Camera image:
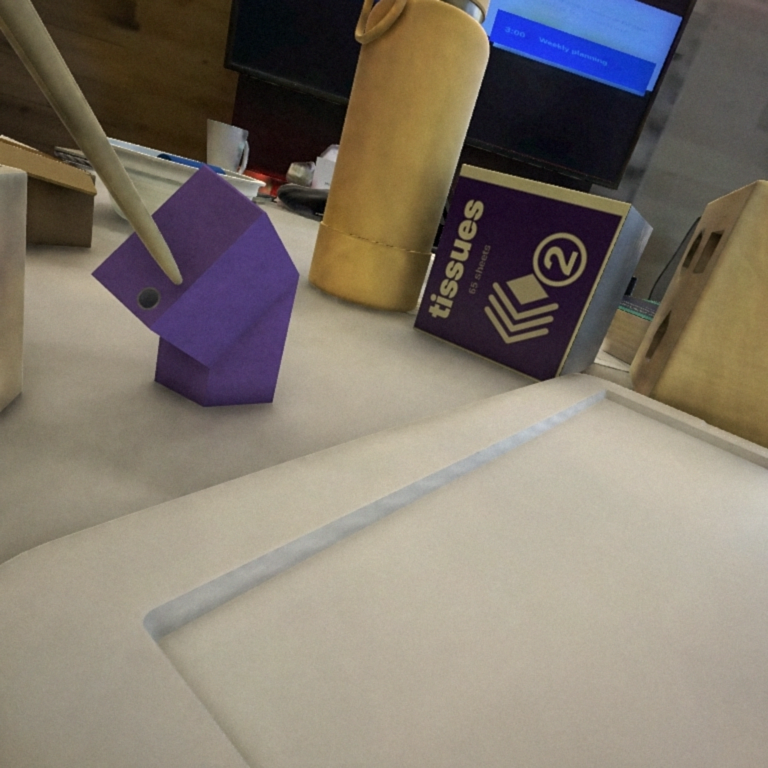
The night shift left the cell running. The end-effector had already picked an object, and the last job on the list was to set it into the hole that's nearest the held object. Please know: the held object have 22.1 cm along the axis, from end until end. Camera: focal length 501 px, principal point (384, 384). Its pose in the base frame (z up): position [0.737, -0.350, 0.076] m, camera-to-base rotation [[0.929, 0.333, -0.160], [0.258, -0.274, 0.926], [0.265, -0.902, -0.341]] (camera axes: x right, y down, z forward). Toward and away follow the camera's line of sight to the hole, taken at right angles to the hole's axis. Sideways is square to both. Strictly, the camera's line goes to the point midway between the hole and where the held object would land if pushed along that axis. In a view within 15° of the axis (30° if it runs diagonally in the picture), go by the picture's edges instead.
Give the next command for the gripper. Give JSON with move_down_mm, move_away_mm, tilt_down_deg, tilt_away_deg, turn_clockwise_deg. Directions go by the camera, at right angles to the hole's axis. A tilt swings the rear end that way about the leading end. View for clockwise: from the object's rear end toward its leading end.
{"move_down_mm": 8.4, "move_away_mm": 4.4, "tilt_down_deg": 8, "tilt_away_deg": 9, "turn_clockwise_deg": 0}

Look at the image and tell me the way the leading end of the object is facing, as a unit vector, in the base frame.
[-0.19, 0.79, -0.58]

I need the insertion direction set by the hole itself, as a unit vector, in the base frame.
[0.00, 0.85, -0.52]

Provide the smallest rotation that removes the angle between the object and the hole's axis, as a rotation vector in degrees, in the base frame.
[5, -6, -9]
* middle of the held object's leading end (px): (178, 281)
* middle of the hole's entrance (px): (148, 298)
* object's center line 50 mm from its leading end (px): (96, 148)
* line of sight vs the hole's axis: 37°
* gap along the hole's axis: 2 mm
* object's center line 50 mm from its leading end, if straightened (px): (33, 148)
